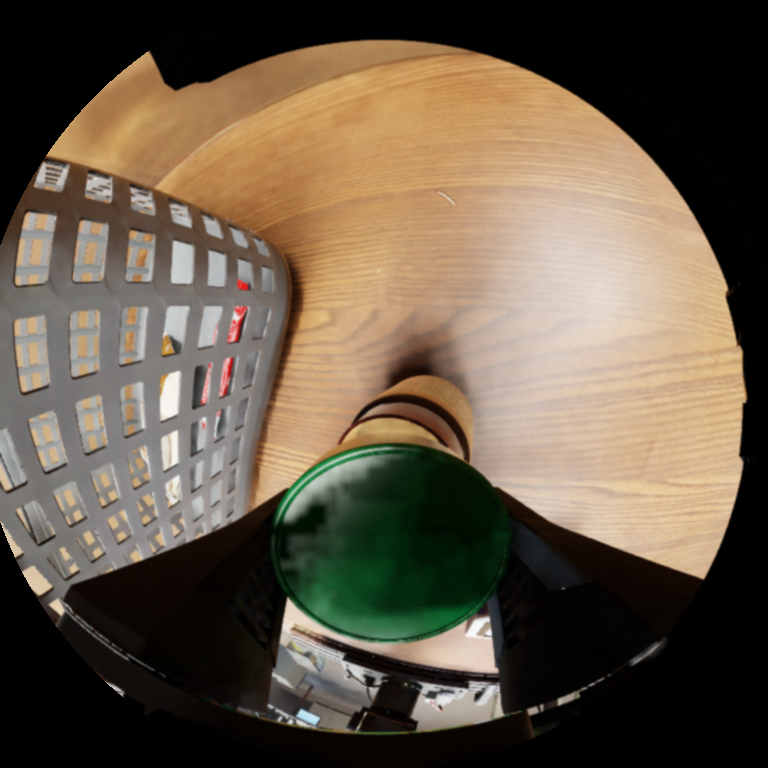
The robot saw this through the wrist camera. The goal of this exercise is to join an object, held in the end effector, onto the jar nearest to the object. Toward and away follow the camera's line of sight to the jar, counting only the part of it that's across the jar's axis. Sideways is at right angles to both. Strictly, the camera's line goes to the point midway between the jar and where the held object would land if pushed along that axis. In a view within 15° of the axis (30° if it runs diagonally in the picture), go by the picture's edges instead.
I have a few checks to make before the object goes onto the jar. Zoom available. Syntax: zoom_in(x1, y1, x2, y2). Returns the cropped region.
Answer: zoom_in(260, 350, 630, 720)
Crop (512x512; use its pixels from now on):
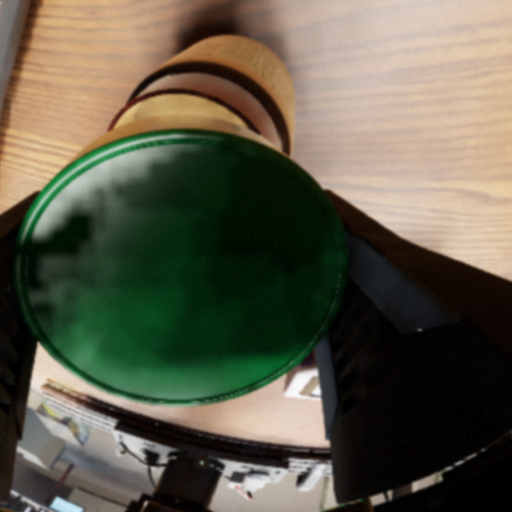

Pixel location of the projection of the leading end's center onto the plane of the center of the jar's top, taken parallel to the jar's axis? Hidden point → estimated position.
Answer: (216, 177)

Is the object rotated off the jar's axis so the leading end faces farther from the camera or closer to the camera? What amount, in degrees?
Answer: farther, 22°

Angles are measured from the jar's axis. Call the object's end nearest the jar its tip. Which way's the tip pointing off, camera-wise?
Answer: Away from the camera.

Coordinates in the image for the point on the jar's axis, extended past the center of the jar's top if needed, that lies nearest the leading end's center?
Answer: (137, 246)

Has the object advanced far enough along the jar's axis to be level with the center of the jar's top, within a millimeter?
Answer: no

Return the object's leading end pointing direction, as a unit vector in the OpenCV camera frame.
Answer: [-0.01, 0.07, 1.00]

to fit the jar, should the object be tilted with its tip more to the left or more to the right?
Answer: right

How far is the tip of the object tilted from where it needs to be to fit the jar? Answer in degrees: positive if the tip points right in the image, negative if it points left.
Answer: -11°

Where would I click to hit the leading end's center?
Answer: (180, 252)

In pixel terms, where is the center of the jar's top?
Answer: (183, 175)

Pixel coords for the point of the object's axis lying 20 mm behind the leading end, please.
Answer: (182, 297)

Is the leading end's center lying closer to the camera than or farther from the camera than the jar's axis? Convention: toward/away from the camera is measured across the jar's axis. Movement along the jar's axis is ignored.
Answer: closer
